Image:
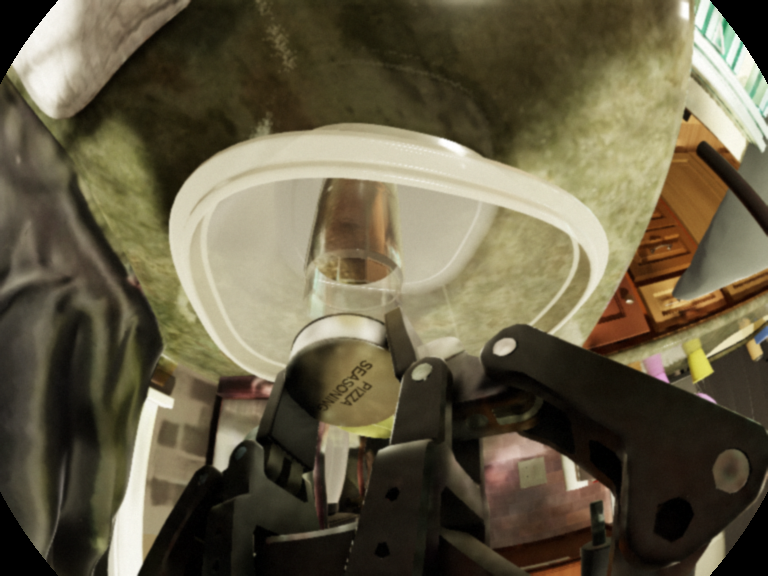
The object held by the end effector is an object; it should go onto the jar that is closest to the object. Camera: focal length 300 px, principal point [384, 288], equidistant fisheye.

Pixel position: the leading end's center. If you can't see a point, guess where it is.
[349, 362]
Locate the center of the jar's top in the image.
[352, 310]
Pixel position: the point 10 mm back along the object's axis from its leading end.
[348, 380]
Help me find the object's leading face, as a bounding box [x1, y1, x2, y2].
[290, 311, 408, 402]
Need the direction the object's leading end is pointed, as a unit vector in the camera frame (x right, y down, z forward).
[-0.06, -0.43, 0.90]
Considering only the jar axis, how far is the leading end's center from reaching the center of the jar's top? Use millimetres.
17.3 mm
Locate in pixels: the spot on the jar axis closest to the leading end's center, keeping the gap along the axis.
[350, 352]
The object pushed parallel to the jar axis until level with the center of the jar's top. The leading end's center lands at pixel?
[350, 323]
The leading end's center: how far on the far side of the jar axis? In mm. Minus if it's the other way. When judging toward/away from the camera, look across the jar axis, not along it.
+9.9
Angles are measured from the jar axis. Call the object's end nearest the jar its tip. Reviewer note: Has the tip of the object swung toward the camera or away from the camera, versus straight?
The tip has swung 28° away from the camera.
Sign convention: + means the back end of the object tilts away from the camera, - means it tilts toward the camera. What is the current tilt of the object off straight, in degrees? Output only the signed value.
-28
